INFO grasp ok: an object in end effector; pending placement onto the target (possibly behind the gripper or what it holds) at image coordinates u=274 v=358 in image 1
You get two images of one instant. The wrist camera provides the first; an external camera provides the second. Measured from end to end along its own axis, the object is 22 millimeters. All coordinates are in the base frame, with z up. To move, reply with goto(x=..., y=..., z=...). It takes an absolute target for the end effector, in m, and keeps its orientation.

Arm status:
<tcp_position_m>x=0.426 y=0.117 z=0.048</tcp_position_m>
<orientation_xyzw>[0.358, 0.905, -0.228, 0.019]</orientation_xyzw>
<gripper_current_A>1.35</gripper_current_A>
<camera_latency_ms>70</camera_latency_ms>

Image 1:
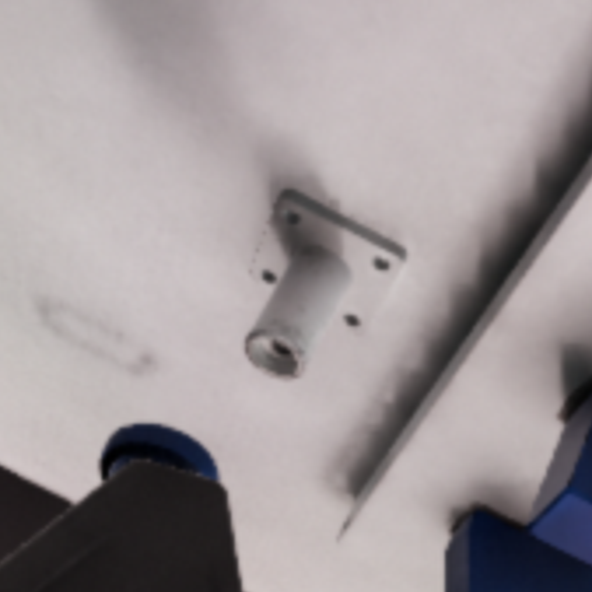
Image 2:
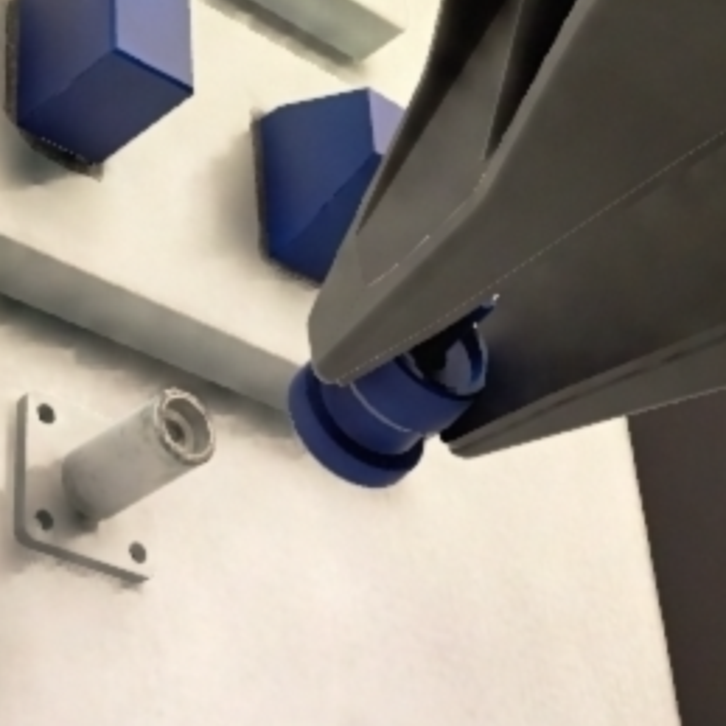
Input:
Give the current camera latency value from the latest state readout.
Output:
70 ms
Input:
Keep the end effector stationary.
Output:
goto(x=0.426, y=0.117, z=0.048)
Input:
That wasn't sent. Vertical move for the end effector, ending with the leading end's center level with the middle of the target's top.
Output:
goto(x=0.426, y=0.117, z=0.031)
